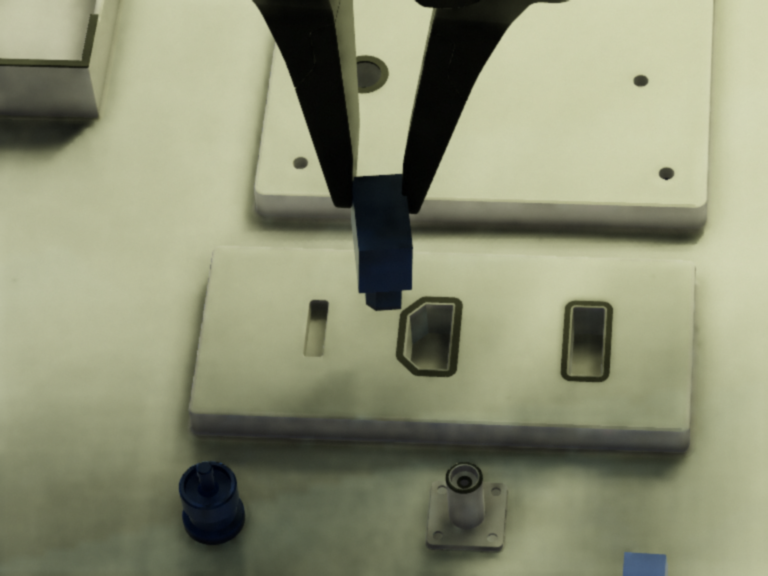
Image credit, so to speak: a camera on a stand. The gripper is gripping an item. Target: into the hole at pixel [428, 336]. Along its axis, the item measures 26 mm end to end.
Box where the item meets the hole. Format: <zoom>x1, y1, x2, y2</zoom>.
<zoom>250, 130, 510, 390</zoom>
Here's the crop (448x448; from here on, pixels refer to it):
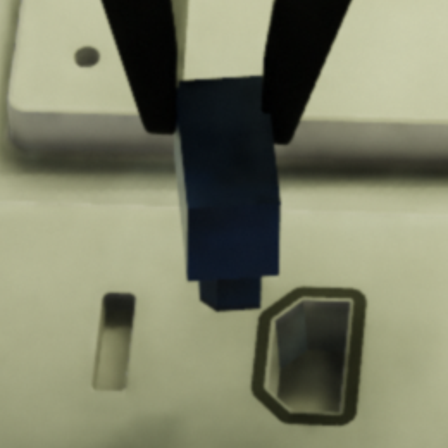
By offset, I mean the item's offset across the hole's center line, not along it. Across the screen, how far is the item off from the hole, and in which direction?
10 mm to the left
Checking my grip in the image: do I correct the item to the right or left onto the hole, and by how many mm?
Right, 10 mm
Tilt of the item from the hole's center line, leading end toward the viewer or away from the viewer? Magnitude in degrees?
away, 1°
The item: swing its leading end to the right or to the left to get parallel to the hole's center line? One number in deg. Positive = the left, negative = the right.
-4
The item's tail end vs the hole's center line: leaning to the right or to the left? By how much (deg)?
right, 4°
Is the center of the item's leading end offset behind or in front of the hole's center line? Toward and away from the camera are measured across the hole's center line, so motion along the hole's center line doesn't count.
behind
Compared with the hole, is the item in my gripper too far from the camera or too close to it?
It's too far from the camera.
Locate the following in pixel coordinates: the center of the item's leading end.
x=225, y=260
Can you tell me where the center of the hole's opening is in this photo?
x=307, y=355
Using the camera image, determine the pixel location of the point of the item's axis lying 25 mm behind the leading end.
x=226, y=146
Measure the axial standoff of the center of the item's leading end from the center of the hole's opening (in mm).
21 mm
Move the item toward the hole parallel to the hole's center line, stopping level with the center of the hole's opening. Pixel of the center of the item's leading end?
x=235, y=351
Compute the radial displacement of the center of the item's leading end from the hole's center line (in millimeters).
10 mm
